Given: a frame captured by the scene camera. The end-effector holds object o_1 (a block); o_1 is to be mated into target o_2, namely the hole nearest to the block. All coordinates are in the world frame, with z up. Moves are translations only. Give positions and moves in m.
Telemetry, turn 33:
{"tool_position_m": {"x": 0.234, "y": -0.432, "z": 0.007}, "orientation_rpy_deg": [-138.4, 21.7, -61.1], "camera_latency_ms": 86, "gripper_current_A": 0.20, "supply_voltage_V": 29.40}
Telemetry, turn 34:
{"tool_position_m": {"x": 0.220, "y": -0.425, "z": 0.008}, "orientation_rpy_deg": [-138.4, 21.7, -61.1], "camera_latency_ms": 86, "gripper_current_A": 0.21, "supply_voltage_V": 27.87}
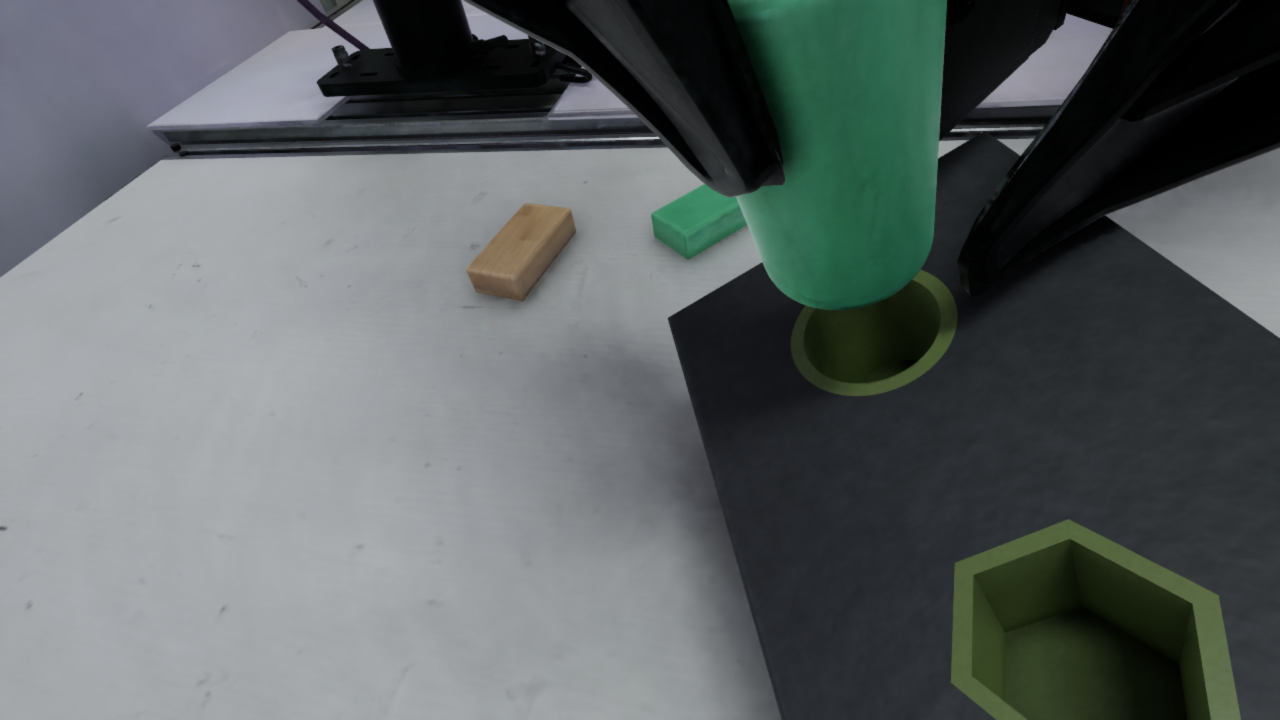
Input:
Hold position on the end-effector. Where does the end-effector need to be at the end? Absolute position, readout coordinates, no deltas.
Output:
{"x": 0.220, "y": -0.425, "z": 0.008}
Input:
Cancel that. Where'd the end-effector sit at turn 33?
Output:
{"x": 0.234, "y": -0.432, "z": 0.007}
